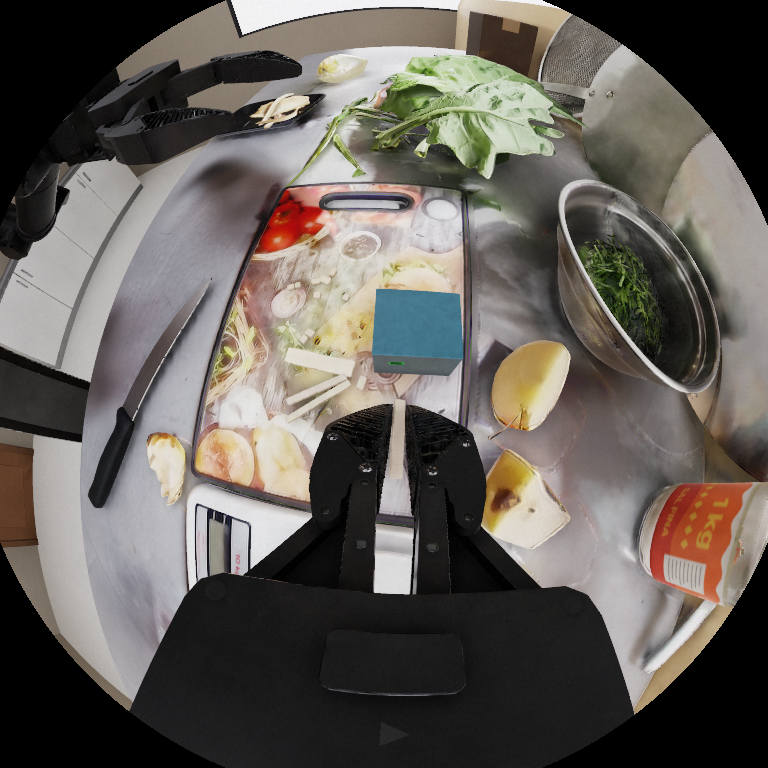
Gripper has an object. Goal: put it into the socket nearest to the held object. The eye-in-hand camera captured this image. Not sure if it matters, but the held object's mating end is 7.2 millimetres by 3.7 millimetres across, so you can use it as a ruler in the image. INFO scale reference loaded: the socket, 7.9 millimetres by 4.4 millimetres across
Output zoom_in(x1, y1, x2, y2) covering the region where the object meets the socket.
zoom_in(350, 330, 490, 470)
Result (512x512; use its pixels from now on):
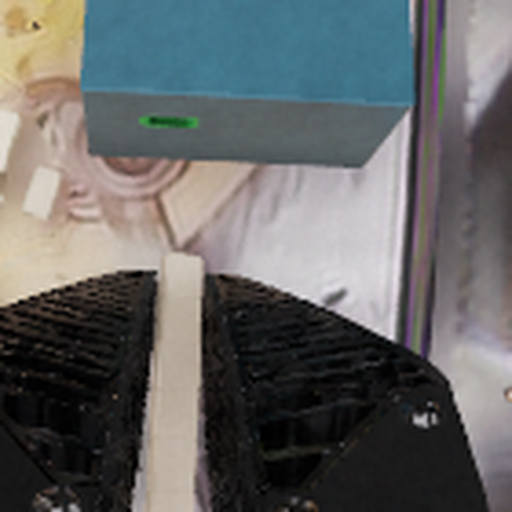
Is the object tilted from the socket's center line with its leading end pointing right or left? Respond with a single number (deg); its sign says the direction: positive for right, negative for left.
0
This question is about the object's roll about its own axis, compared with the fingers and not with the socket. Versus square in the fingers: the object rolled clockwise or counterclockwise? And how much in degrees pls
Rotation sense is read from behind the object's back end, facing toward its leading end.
Hard to tell from this view: somewhere between 55° clockwise and 16° clockwise. I'd look again from closer, or from another side.
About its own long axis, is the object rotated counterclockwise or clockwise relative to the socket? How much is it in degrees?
Unclear from this view: somewhere between 48° clockwise and 9° clockwise. A closer look or another angle would help.
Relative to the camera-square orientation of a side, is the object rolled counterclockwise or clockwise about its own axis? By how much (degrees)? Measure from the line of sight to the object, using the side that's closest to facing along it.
Unclear from this view: somewhere between 44° clockwise and 6° clockwise. A closer look or another angle would help.
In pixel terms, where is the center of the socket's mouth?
(169,122)
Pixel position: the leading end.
(181,255)
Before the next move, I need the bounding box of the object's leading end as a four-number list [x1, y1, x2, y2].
[158, 251, 204, 259]
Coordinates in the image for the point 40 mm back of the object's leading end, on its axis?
(169,505)
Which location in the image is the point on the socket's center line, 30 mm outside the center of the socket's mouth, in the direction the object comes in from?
(162,301)
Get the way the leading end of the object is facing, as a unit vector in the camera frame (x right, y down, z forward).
[0.06, -0.97, 0.25]
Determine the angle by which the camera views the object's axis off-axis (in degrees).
79°
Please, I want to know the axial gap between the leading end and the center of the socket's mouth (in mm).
23 mm
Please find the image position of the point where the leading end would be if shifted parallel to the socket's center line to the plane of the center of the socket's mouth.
(186,122)
